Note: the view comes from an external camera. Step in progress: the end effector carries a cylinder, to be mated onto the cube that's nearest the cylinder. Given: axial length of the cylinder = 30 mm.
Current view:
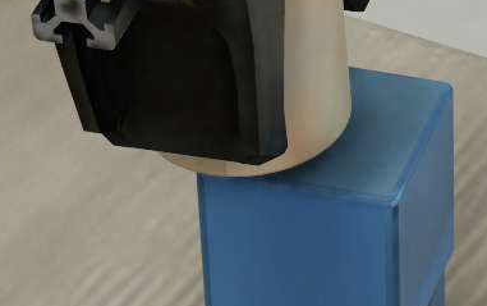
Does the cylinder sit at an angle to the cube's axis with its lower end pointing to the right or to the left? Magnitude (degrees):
right, 2°
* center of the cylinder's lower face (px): (246, 115)
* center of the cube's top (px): (326, 123)
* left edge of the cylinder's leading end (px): (141, 123)
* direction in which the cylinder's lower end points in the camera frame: [0.05, 0.76, 0.64]
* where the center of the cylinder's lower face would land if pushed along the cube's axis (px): (247, 125)
